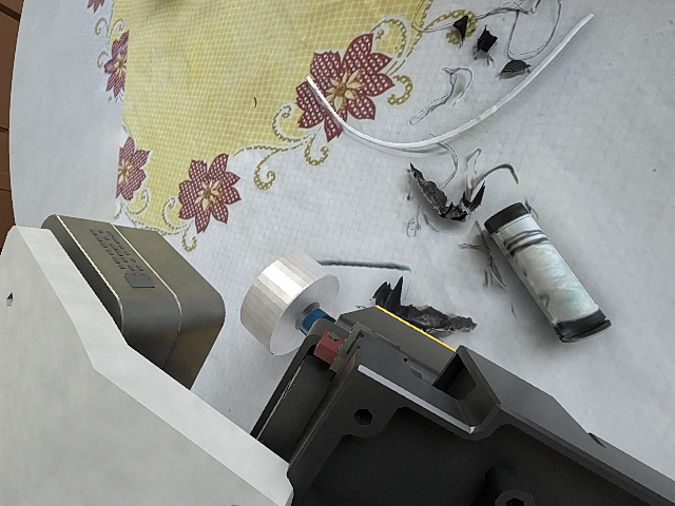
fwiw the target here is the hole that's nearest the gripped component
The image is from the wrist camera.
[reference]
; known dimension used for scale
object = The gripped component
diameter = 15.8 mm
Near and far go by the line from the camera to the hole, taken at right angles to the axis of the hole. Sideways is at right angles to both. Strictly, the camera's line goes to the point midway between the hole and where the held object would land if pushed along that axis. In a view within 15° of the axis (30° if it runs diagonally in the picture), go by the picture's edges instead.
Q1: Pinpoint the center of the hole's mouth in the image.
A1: (307, 315)

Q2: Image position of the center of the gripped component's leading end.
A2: (310, 319)

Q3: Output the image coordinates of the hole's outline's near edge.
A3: (302, 311)

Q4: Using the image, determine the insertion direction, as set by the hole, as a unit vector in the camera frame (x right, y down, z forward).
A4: [-0.75, -0.52, 0.42]

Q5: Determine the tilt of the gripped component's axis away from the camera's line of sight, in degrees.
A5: 68.2°

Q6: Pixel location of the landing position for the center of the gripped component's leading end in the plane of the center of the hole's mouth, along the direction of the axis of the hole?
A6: (309, 318)

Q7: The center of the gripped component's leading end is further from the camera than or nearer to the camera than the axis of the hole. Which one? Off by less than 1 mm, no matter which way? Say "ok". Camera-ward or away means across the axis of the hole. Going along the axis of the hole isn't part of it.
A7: further

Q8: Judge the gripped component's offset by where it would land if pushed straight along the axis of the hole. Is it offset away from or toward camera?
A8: Away
